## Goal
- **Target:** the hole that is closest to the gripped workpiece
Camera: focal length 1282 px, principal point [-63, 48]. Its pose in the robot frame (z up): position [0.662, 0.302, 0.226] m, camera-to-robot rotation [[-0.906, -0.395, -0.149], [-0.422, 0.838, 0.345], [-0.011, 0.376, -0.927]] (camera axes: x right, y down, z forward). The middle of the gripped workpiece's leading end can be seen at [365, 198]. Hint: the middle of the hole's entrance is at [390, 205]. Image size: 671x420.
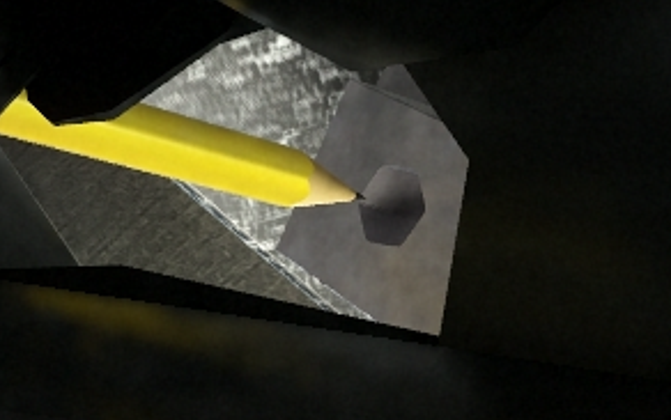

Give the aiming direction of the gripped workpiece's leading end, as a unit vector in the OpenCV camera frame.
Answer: [0.82, 0.24, 0.52]
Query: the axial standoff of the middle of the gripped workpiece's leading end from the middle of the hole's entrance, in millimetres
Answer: 1.6
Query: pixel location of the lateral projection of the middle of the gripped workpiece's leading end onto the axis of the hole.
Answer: [382, 202]
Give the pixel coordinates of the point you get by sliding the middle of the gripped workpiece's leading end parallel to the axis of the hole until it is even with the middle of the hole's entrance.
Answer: [374, 201]
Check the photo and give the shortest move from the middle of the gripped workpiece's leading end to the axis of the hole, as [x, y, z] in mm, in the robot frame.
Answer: [-0.8, -1.4, 2.7]
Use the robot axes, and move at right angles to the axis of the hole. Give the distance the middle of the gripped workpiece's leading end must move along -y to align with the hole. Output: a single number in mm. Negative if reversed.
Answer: 1.4
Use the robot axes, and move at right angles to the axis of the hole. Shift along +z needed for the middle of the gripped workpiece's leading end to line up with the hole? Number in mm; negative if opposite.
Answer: 2.7
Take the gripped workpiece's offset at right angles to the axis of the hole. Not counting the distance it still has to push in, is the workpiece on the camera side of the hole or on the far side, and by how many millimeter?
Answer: On the far side, 3.1 mm.
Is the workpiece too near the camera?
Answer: No
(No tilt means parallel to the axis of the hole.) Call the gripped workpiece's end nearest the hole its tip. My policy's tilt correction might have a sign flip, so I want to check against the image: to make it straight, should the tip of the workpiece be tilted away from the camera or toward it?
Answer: The tip should be tilted toward the camera.
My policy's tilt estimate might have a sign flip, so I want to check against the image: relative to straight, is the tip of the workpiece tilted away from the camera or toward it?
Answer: The tip is tilted away from the camera.
